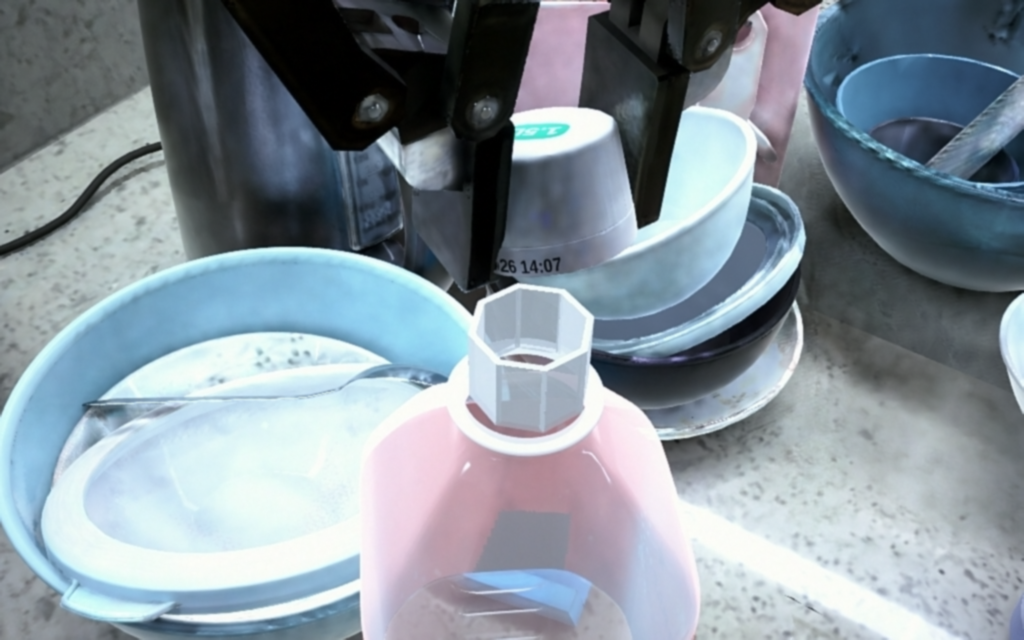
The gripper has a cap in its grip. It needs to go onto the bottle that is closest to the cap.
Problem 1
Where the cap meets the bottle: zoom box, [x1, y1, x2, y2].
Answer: [360, 90, 710, 440]
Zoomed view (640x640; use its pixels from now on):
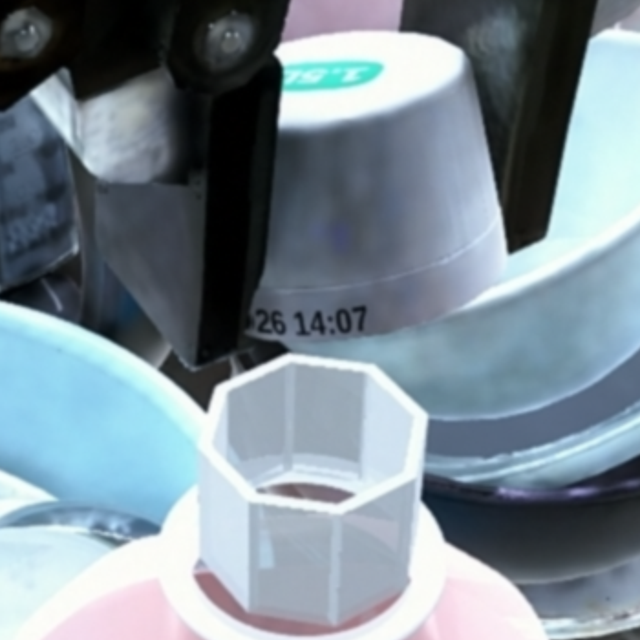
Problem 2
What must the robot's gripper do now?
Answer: Tilt the cap's top 11° right and 17° toward the camera, pivoting on its bottom. Move the cap 0.0036 m left and 0.0023 m toward the camera. Then push it straight on.
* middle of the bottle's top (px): (313, 429)
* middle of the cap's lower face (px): (354, 279)
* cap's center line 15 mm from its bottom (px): (332, 141)
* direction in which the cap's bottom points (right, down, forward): [0.16, 0.89, 0.44]
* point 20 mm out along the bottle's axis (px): (318, 289)
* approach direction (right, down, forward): [-0.02, 0.72, 0.69]
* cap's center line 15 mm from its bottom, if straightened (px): (360, 160)
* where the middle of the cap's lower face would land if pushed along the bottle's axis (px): (346, 417)
